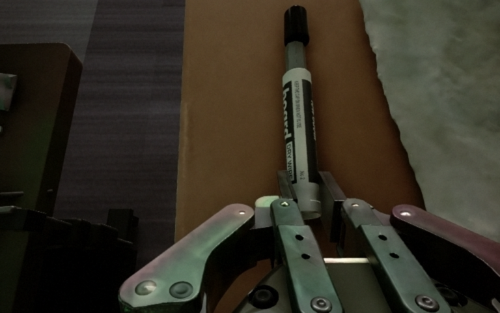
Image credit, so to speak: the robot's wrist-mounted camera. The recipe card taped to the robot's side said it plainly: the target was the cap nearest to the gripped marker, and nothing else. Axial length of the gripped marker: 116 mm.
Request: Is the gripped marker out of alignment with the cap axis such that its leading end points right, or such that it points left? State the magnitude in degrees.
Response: left, 0.3 degrees

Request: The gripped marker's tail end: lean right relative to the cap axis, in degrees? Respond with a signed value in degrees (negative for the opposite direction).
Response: +0.3

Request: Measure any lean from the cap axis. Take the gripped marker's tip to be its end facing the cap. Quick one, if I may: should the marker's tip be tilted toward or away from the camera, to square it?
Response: Toward

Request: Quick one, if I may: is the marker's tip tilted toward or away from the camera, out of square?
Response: Away
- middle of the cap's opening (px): (296, 41)
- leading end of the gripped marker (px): (294, 48)
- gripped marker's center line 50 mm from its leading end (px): (298, 110)
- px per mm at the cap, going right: 1.5
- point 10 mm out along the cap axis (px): (297, 53)
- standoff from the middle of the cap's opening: 3.3 mm
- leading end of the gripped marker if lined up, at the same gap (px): (297, 45)
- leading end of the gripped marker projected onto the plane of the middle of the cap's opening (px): (294, 44)
